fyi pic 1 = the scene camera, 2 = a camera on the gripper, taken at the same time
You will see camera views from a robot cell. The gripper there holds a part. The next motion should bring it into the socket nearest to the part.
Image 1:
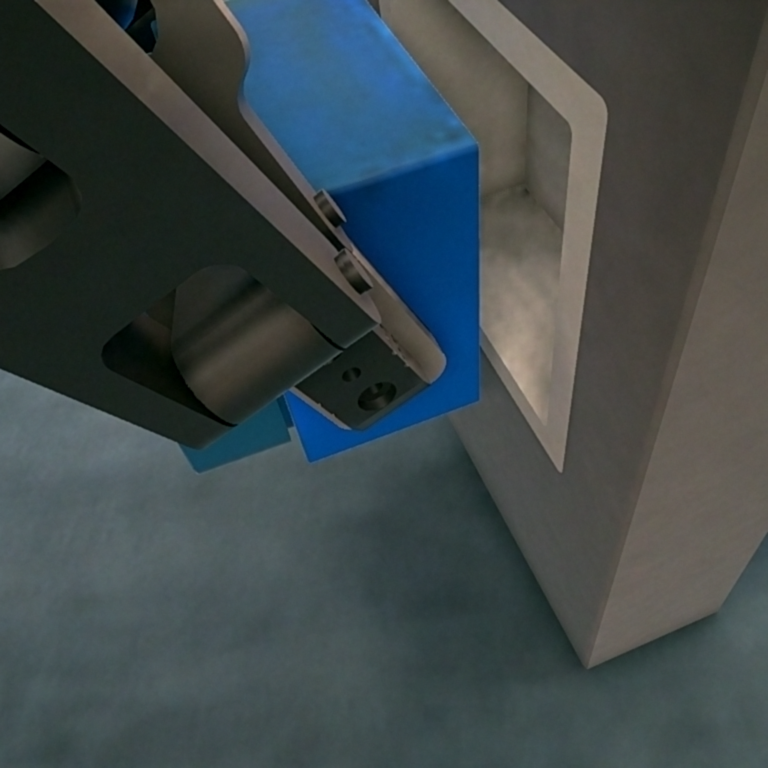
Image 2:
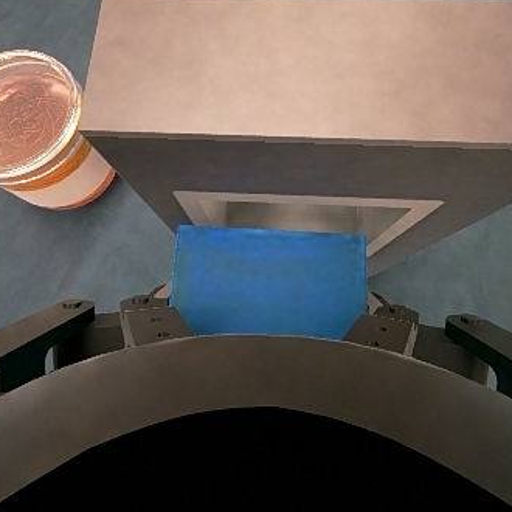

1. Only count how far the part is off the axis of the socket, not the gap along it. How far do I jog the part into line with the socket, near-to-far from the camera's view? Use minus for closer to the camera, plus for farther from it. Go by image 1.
-10.9 mm
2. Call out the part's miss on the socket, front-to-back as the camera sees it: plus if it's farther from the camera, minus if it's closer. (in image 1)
+10.9 mm
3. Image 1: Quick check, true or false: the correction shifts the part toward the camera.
True
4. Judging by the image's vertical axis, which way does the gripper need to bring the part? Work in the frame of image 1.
Down
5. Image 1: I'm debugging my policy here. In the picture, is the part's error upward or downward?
Upward
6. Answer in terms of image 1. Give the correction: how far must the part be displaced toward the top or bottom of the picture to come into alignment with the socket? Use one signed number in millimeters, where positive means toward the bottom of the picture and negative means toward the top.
+3.0 mm
